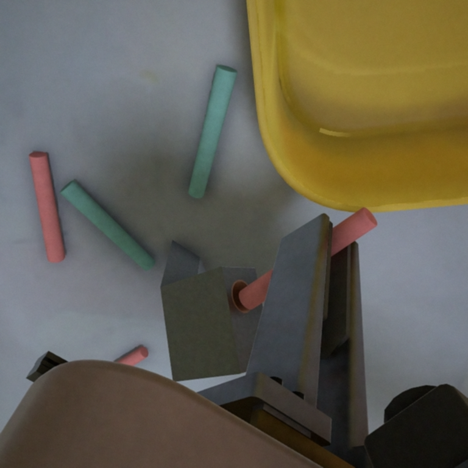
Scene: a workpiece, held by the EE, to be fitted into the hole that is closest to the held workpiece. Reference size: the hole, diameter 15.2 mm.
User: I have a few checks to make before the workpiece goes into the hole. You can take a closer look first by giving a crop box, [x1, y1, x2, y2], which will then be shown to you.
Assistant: [210, 250, 310, 350]
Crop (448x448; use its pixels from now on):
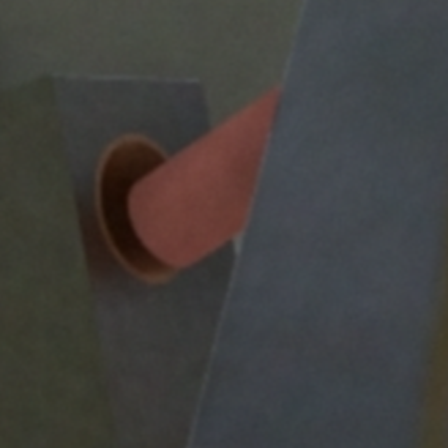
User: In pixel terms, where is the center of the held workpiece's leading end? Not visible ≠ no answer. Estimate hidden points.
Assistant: [162, 224]
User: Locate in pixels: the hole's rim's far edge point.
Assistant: [184, 197]
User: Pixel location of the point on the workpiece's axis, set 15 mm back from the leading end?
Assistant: [258, 159]
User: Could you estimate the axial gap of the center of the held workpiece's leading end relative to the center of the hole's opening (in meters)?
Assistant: 0.0029 m
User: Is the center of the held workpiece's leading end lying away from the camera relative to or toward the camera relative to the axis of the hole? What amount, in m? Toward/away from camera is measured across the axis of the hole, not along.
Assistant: toward, 0.0016 m
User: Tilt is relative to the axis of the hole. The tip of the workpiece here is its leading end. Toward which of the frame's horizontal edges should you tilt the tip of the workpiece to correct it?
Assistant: Toward the top edge
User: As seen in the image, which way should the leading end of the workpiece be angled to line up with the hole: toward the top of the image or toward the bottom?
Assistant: top
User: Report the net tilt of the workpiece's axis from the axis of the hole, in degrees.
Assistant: 16°
